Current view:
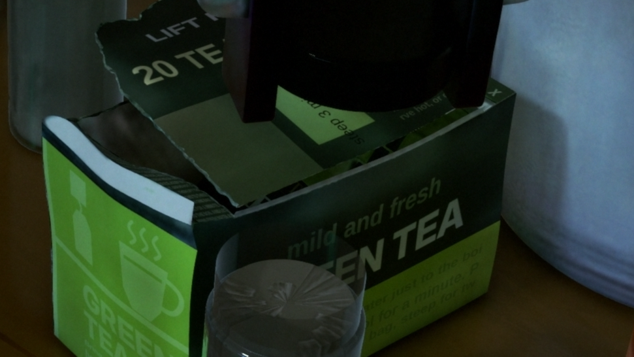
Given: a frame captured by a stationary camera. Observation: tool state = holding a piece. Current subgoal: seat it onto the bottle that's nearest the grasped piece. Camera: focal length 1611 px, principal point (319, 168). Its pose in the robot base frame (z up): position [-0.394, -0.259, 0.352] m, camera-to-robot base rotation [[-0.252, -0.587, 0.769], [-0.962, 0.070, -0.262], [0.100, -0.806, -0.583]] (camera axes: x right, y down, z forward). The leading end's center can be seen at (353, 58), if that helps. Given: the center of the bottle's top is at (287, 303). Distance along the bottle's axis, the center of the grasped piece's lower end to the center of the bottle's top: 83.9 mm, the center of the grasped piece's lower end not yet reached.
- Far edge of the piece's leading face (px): (358, 10)
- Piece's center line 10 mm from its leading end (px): (358, 21)
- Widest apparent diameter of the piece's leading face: 195 px
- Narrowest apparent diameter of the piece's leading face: 102 px
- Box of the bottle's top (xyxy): [217, 258, 356, 351]
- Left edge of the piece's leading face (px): (256, 46)
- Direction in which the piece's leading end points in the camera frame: [-0.10, 0.81, 0.58]
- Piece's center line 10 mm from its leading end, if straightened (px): (358, 21)
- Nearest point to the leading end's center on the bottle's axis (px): (318, 33)
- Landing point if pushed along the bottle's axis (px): (317, 330)
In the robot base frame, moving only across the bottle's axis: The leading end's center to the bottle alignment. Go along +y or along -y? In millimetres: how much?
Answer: 5.4 mm +y
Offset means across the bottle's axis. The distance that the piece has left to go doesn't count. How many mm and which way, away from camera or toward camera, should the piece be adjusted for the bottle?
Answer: 9.1 mm away from the camera.
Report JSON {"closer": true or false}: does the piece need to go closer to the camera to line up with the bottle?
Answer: {"closer": false}
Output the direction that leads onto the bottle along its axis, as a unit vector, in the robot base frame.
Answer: [0.00, 0.00, -1.00]
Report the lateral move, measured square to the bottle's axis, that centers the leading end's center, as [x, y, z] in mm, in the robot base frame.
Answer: [11.5, 5.4, 0.0]
